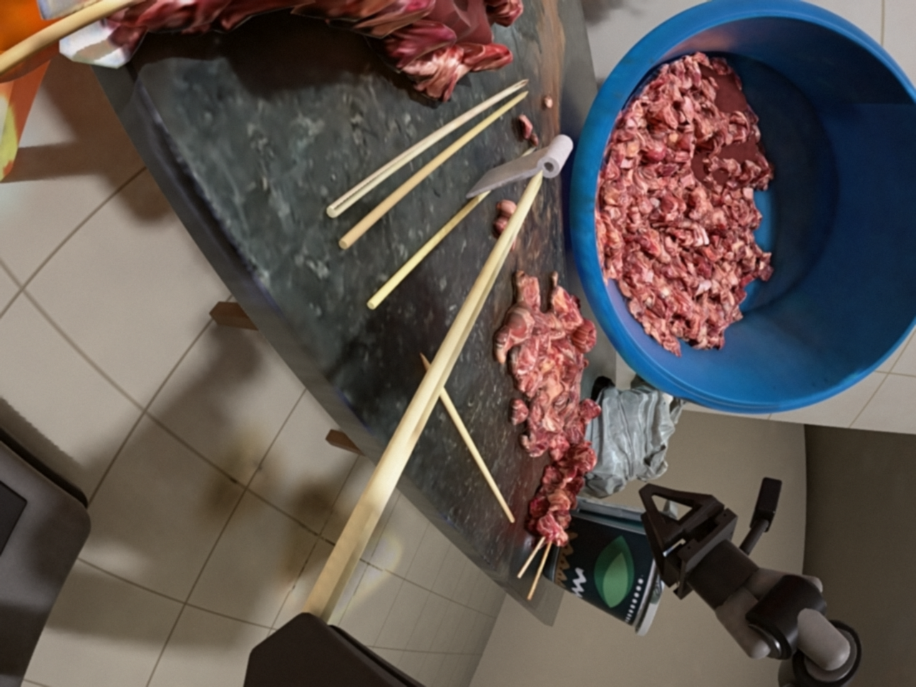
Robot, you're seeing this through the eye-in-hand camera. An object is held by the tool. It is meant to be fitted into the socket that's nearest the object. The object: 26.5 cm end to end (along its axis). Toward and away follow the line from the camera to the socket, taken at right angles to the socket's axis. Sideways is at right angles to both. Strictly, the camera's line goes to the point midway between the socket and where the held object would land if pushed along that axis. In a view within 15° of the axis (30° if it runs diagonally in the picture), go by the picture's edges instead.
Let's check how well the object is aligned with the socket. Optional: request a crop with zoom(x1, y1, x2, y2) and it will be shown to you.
zoom(480, 120, 580, 220)
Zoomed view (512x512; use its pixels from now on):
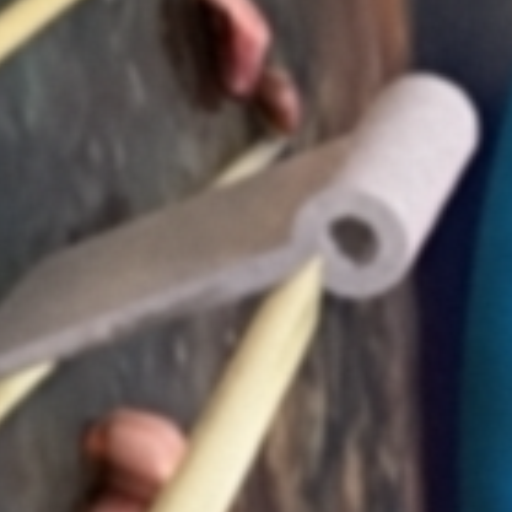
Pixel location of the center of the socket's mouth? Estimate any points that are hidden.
(350, 242)
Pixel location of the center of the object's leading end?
(318, 258)
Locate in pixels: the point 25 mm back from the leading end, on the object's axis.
(268, 355)
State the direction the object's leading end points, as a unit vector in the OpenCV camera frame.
[0.33, -0.66, 0.67]
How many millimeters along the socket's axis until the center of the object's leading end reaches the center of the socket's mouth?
7.5 mm
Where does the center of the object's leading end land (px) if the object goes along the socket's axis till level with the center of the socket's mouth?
(336, 231)
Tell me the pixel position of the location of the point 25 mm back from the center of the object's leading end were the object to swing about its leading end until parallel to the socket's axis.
(249, 365)
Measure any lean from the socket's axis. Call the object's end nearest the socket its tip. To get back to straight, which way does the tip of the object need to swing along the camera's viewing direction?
Toward the camera
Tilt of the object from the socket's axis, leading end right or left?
Left
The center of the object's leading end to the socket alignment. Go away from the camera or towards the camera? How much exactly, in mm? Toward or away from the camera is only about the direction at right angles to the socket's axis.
0.2 mm away
